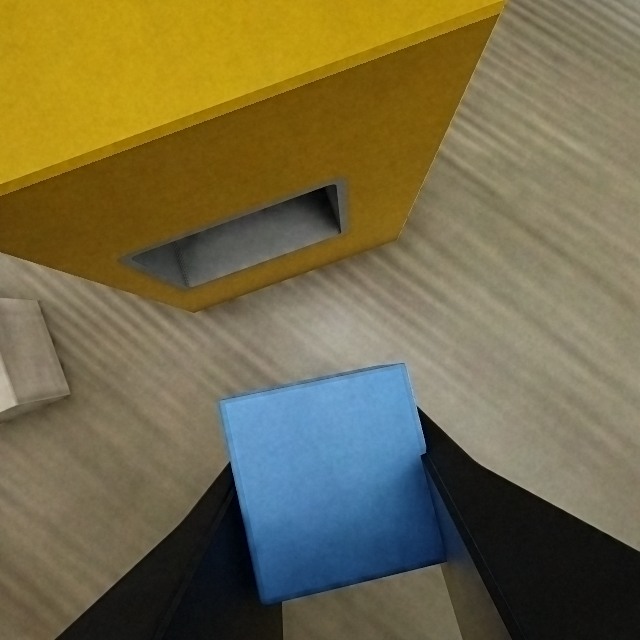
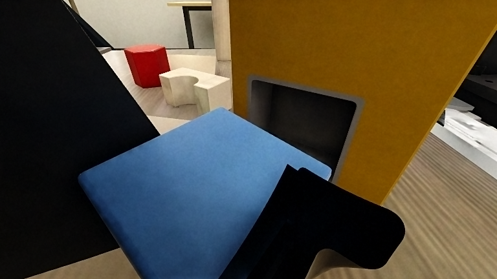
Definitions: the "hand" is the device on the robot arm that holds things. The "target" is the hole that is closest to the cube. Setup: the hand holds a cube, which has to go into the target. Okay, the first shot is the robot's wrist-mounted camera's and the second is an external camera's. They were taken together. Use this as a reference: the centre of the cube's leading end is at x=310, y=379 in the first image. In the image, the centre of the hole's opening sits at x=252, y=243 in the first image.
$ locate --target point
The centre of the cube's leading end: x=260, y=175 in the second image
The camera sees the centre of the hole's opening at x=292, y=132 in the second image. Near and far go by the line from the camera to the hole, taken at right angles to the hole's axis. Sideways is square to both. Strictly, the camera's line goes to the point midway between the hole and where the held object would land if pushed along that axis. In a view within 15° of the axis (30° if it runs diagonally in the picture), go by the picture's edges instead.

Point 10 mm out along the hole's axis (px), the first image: x=269, y=292
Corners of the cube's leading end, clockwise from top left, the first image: x=214, y=400, x=236, y=393, x=379, y=364, x=410, y=361
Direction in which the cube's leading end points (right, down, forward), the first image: [-0.20, -0.98, 0.10]
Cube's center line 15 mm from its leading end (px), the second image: x=216, y=214
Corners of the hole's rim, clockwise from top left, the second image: x=251, y=78, x=360, y=102, x=330, y=183, x=250, y=151
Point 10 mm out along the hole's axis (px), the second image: x=280, y=147
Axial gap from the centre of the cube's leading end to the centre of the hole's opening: 27.9 mm
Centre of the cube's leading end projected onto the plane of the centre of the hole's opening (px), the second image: x=299, y=126
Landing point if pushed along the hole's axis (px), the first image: x=260, y=235
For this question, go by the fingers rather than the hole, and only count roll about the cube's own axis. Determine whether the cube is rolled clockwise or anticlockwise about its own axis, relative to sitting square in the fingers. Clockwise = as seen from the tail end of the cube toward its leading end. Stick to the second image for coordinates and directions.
Clockwise
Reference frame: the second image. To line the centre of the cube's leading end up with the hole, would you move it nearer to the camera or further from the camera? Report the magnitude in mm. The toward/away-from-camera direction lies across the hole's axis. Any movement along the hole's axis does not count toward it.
4.3 mm further
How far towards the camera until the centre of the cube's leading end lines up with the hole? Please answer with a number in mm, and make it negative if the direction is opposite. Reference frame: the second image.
-4.3
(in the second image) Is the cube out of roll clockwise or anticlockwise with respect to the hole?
Clockwise
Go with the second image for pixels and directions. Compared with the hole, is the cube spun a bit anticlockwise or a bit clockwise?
clockwise
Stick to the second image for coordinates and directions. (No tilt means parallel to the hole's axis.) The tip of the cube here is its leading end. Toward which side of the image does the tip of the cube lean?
Right
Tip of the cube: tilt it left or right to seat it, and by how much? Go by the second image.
Left by 8°
